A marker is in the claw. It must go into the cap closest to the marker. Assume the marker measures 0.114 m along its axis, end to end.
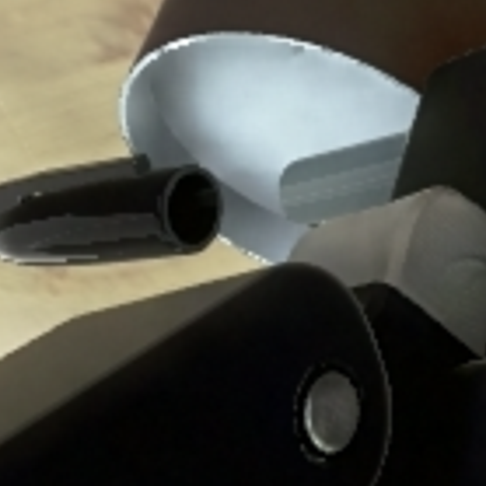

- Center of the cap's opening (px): (193, 208)
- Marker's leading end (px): (303, 191)
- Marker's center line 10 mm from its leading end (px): (350, 180)
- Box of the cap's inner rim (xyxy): [167, 172, 218, 245]
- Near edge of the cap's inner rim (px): (167, 211)
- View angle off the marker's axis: 40°
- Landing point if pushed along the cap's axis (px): (204, 205)
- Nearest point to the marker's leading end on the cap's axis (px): (292, 193)
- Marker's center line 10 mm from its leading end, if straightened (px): (358, 183)
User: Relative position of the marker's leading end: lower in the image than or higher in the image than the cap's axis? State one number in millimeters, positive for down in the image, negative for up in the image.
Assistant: -0.1
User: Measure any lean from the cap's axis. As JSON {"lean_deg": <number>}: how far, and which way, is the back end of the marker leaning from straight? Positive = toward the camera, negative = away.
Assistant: {"lean_deg": 10}
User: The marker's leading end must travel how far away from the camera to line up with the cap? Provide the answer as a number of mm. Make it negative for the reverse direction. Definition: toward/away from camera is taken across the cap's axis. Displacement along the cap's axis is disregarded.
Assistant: -2.3
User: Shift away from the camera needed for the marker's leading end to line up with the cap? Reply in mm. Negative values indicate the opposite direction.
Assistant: -2.3
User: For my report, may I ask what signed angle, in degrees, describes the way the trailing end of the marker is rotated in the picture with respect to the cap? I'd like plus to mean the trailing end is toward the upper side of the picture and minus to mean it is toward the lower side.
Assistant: +3°
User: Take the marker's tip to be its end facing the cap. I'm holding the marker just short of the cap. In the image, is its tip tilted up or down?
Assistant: Down
